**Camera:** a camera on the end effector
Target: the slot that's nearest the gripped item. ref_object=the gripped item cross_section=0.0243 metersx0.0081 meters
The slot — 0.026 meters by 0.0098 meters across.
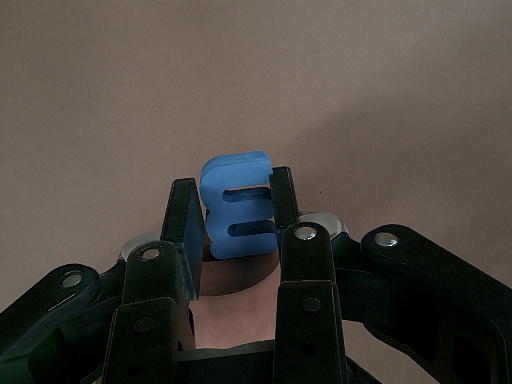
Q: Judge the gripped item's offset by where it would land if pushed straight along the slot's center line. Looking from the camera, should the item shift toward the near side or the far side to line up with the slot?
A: Far side

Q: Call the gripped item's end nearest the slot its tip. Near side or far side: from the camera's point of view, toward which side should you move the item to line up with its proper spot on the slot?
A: Far side

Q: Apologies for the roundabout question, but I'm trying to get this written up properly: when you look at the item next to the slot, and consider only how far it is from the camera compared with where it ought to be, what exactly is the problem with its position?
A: It's too close to the camera

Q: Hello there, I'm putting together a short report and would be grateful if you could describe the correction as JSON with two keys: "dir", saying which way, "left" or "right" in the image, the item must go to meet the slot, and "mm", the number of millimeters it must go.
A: {"dir": "left", "mm": 9.0}

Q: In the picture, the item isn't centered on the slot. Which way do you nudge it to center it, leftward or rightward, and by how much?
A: Leftward, 9.0 mm

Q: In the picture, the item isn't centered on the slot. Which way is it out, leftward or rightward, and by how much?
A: Rightward, 9.0 mm
